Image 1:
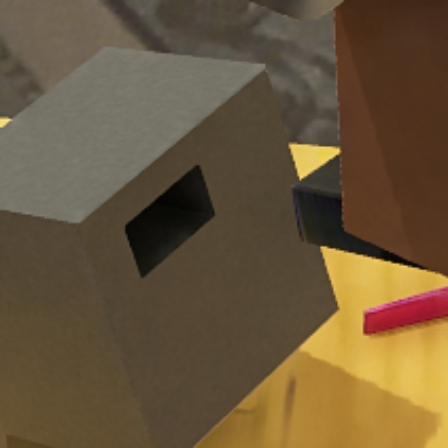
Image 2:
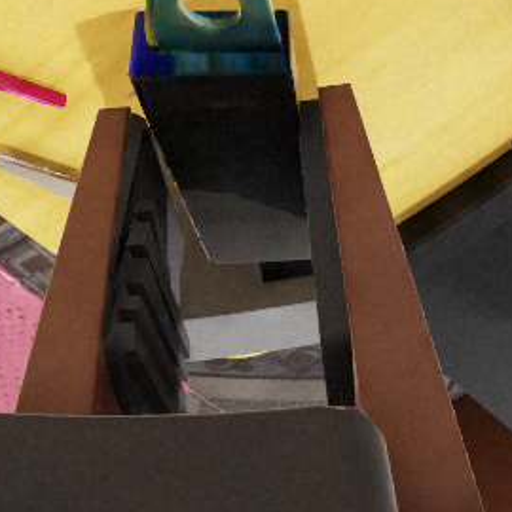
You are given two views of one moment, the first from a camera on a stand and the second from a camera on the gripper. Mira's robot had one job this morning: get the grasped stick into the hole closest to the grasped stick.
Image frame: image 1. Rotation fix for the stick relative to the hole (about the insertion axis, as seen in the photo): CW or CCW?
CCW
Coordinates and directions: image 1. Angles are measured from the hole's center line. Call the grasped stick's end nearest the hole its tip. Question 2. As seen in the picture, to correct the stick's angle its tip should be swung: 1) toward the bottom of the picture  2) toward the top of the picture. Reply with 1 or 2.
1
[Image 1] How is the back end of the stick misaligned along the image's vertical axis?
Tilted down
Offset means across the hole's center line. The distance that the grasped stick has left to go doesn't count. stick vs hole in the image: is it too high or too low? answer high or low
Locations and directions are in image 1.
high
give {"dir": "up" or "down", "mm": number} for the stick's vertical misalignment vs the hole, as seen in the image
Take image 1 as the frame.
{"dir": "up", "mm": 9.0}
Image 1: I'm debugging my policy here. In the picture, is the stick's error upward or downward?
Upward
